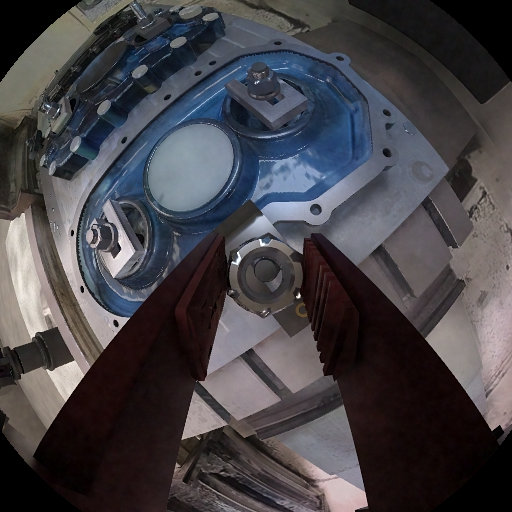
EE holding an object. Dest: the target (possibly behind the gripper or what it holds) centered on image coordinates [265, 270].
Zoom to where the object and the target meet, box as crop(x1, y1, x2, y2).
crop(210, 210, 340, 340)
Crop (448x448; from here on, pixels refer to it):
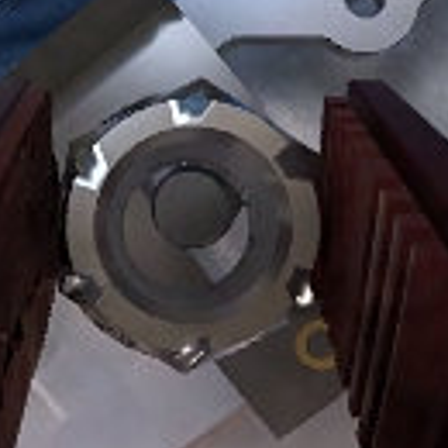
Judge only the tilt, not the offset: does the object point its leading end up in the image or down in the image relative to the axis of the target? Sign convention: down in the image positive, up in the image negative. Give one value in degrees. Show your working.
Leading end at (186,227)
20 mm back along its center line: (191,225)
If it were straight, that would be at (159,248)
The difference has a component of 23.1 px up in the image
At about 10.56 px/mm, that's 23.1 / 10.56 = 2.2 mm
Its tail end leans asin(2.2 / 20) = 6° that way, so its leading end points down in the image
Answer: 6
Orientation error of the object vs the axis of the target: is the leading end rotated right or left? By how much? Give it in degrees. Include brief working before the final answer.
Leading end at (186,227)
20 mm back along its center line: (191,225)
If it were straight, that would be at (159,248)
The difference has a component of 31.5 px right
At about 10.55 px/mm, that's 31.5 / 10.55 = 3.0 mm
Its tail end leans asin(3.0 / 20) = 9° that way, so its leading end points left
Answer: 9° left
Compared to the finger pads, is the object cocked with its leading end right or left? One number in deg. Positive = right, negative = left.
0
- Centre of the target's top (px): (190,208)
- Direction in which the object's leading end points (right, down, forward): [0.01, 0.10, 1.00]
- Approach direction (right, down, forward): [0.16, -0.01, 0.99]
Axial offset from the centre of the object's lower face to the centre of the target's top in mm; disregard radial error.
Can't tell exactly when looking along the axis: about 27 to 41 mm. A side view would settle it.
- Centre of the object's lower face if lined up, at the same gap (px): (154,232)
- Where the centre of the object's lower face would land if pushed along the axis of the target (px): (212,204)
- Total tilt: 11°
